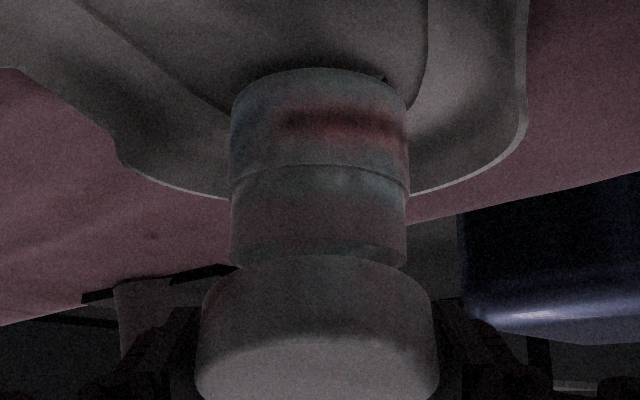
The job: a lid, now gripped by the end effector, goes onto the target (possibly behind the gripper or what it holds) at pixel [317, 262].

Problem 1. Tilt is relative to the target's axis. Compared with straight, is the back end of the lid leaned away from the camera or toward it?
Toward the camera
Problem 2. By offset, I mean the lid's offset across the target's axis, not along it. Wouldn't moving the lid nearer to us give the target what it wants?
No
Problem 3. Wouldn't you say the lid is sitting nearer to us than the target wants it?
Yes
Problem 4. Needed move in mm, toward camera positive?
-3 mm
